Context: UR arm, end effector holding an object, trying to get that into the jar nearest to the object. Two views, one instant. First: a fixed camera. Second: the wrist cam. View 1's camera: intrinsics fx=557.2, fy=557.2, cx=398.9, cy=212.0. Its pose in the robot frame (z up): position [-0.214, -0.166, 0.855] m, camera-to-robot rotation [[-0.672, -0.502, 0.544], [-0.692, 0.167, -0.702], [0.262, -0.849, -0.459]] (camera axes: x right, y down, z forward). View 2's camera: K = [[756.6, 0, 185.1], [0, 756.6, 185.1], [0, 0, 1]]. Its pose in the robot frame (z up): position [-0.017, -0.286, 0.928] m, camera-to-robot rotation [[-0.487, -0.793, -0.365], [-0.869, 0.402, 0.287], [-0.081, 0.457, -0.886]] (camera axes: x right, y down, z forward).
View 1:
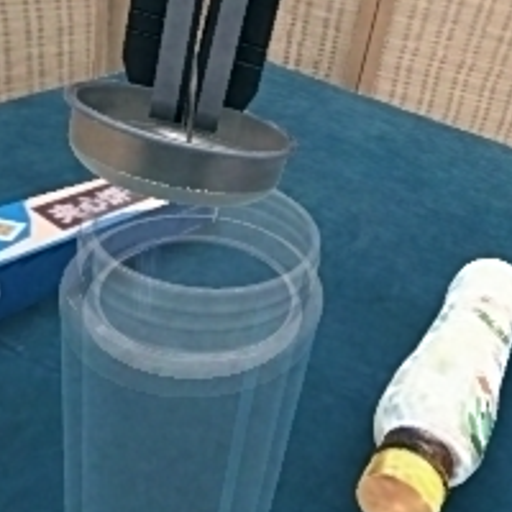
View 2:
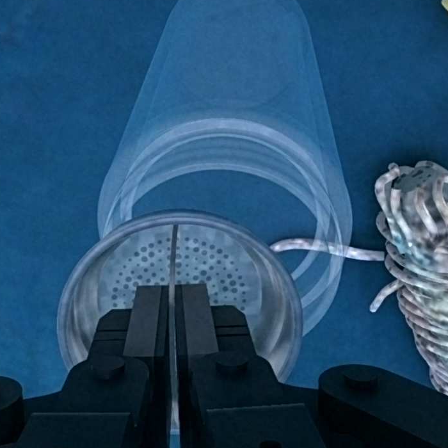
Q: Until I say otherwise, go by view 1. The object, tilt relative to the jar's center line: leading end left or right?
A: Left

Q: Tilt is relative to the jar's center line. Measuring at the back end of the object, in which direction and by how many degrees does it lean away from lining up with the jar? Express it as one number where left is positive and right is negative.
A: -6°

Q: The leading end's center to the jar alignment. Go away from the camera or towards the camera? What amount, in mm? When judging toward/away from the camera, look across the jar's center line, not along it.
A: 0 mm

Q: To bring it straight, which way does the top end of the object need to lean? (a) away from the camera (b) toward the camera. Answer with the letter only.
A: b

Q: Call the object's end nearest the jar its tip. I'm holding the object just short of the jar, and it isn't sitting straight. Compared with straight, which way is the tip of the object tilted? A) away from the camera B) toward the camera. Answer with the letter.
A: B

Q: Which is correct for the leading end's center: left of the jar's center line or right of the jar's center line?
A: Left

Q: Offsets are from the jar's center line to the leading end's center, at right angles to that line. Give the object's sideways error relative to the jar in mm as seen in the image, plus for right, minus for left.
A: -9 mm

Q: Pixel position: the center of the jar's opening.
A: (209,221)

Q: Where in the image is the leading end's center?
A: (177,174)

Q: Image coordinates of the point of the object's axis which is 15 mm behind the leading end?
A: (190,115)

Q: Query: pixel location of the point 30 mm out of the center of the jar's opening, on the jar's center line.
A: (223,113)

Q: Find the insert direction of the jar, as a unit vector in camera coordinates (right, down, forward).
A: [-0.26, 0.85, 0.46]

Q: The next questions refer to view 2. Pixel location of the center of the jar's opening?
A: (219,269)

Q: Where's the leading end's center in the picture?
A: (179,298)

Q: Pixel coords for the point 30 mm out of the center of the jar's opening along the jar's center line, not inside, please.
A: (213,349)

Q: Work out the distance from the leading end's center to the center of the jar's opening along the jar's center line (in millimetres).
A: 13

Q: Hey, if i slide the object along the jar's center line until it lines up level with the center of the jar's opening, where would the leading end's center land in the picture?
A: (184,268)

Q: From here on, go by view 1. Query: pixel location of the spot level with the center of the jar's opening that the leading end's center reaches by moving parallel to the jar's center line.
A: (173,218)

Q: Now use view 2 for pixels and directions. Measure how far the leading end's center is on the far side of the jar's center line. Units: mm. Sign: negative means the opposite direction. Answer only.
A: 1

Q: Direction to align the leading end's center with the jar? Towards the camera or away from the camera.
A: Towards

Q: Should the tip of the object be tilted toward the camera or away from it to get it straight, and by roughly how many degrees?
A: Toward the camera, 10°

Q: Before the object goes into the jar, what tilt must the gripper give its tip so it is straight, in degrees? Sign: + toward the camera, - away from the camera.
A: +10°
